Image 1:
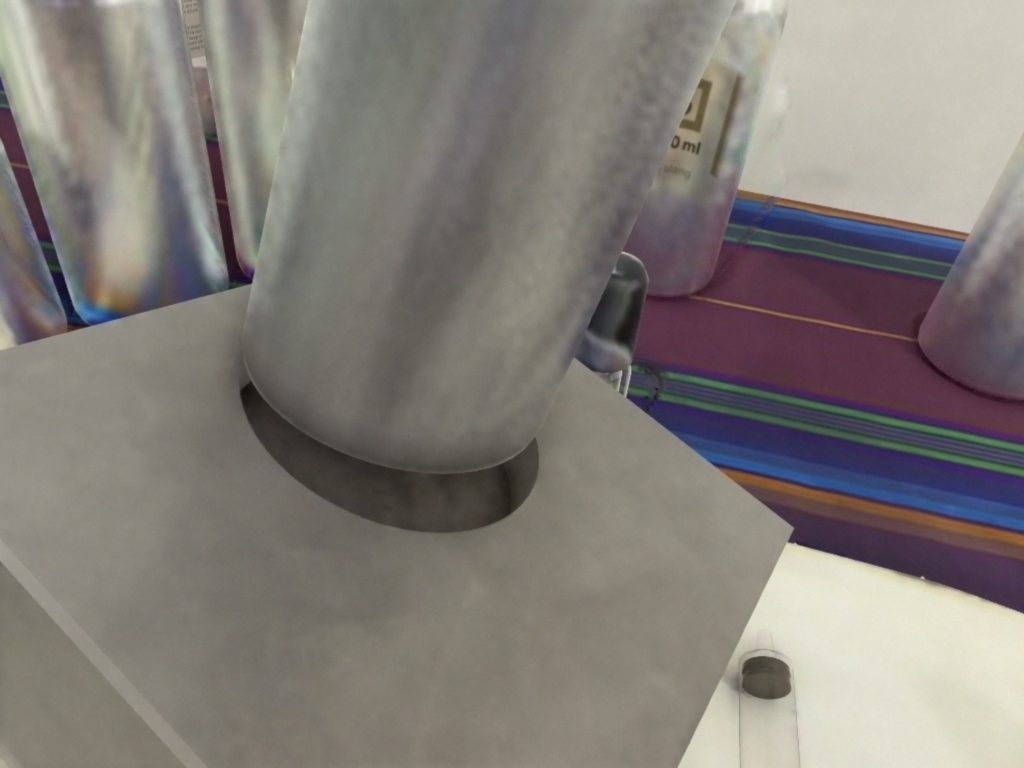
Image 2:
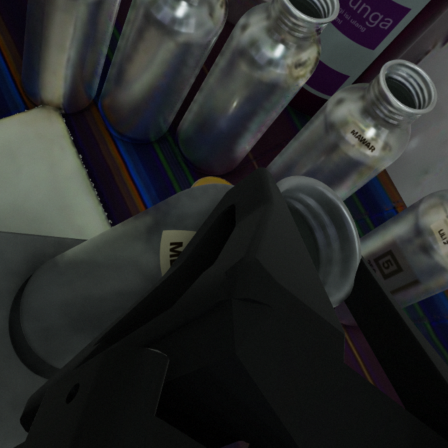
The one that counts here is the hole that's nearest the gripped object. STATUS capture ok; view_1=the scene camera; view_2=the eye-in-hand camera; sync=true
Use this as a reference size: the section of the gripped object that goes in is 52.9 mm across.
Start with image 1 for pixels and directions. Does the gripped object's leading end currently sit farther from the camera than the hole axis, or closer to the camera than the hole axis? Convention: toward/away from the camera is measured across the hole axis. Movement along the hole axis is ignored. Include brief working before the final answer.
Image 1: leading end at (398, 375), hole at (399, 409)
Image 2: leading end at (75, 311), hole at (67, 320)
Let g be the gap along the axis, d the offset away from image 1's camera, and s the offset to the right in image 1
s ≈ -2.6 mm
In image 1 it looks 5.1 mm out along the axis: 0.79 g + 0.61 d + 0.01 s = 5.1
In image 2 it looks 3.4 mm out along the axis: 0.37 g + 0.84 d + 0.4 s = 3.4
Solving: g = 3.6 mm, d = 3.7 mm
Answer: farther

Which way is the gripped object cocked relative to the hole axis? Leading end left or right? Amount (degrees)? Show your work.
Leading end at (398, 375)
50 mm back along its center line: (488, 93)
If it were straight, that would be at (519, 112)
The difference has a component of 36.5 px left
At about 7.17 px/mm, that's 36.5 / 7.17 = 5.1 mm
Its tail end leans asin(5.1 / 50) = 6° that way, so its leading end points right
Answer: 6° right

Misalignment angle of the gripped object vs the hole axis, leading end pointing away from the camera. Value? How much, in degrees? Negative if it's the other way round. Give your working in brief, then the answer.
If it were straight, the gripped object would be seen about 54° from end-on
It's seen about 57° from end-on
Its tail end leans 57 - 54 = 3° farther from the camera, so its leading end points closer to the camera
Answer: -3
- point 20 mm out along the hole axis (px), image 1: (442, 319)
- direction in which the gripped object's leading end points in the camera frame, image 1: [-0.33, 0.80, 0.50]
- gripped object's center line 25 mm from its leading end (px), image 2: (98, 304)
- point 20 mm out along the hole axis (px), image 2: (84, 320)
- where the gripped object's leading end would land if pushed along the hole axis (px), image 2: (72, 311)
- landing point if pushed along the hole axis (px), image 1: (391, 391)

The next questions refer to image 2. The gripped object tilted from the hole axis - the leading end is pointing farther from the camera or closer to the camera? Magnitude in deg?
0°
